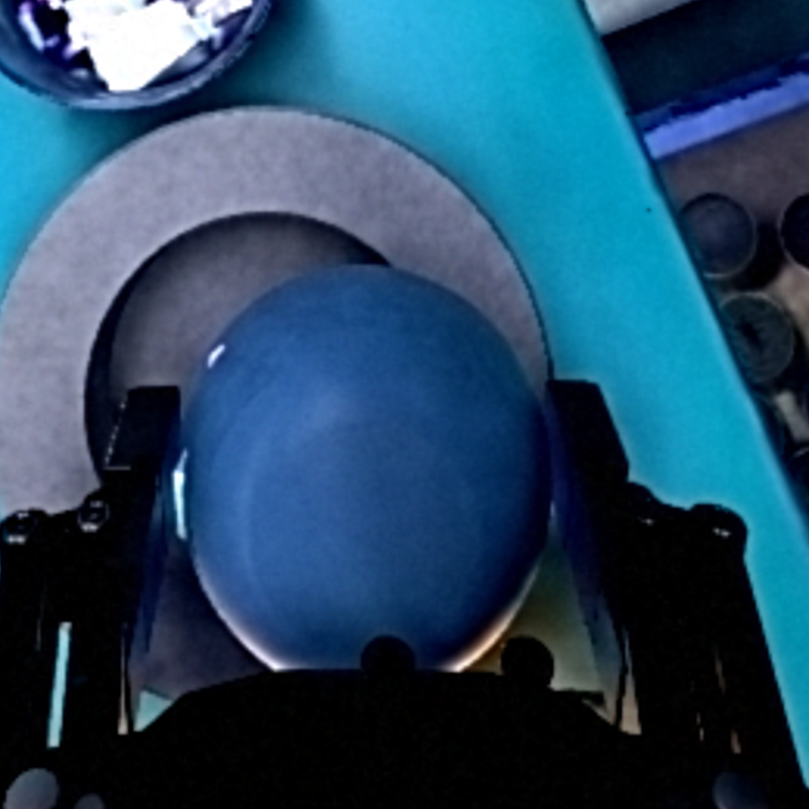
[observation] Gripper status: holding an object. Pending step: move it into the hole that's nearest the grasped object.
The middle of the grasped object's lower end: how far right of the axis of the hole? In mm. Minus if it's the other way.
16.9
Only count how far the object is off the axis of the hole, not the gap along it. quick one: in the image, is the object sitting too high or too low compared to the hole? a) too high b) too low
b
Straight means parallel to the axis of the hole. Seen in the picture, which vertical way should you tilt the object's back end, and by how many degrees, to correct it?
Up, 4°
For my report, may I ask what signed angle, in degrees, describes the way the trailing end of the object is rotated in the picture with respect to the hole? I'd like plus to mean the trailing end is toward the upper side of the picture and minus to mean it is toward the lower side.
-4°
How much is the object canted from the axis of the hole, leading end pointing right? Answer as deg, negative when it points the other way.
-1
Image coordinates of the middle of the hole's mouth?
[264, 398]
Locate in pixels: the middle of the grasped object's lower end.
[362, 450]
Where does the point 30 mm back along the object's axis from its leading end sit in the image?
[368, 529]
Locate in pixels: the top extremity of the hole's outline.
[266, 211]
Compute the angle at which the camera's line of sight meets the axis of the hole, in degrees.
14 degrees
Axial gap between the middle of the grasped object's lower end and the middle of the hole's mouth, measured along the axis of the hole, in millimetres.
Unclear from nearly end-on: about 0 to 20 mm. A look from the side would settle it.
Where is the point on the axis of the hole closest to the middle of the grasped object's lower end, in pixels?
[262, 404]
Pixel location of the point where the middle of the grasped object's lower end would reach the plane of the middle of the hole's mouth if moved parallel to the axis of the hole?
[361, 443]
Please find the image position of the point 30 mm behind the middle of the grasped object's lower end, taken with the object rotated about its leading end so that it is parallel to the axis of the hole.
[364, 513]
